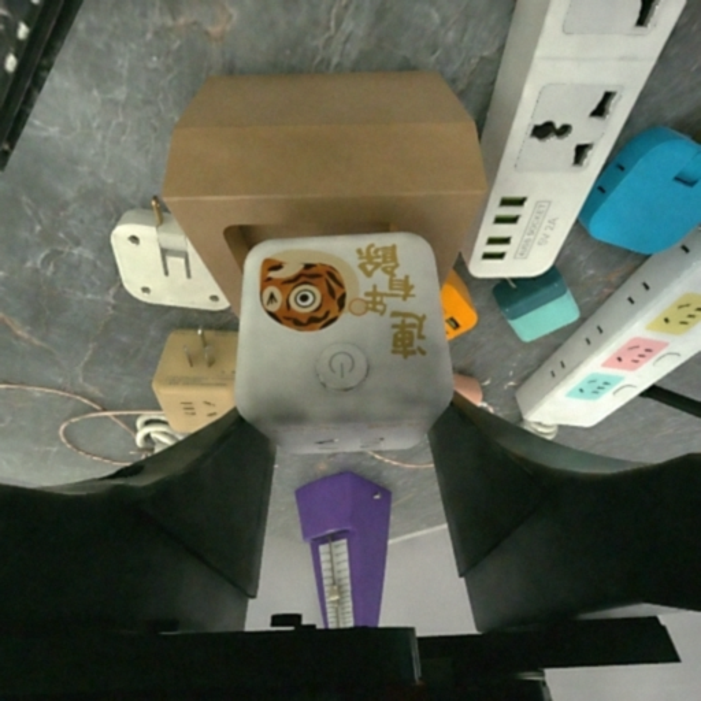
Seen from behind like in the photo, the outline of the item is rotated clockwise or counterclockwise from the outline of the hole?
counterclockwise
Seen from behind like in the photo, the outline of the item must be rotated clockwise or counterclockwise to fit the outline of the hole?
clockwise
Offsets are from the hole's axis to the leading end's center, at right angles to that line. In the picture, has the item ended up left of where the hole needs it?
No
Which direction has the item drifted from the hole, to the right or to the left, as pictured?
It has drifted to the right.
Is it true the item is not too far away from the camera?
Yes
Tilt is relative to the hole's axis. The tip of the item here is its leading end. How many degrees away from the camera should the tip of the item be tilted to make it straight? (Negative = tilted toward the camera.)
-3°
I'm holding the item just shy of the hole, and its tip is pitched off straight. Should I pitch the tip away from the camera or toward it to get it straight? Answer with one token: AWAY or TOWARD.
TOWARD
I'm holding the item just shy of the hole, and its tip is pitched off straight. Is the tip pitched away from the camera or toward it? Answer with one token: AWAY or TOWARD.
AWAY
